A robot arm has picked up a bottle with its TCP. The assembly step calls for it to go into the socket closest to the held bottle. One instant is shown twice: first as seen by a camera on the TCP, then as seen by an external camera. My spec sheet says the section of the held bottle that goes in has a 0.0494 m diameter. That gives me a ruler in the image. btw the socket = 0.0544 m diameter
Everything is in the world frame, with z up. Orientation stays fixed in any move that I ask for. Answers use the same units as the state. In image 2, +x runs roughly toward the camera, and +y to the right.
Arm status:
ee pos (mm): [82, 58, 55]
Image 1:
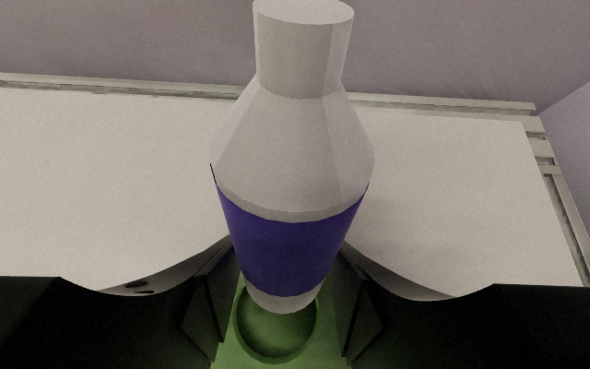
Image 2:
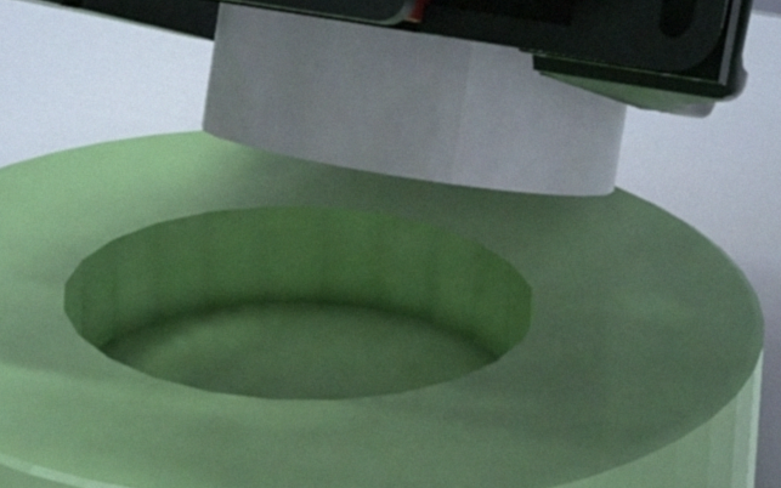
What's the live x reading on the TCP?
82
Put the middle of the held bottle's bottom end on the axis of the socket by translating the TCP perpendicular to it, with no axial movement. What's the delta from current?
[21, -14, 0]
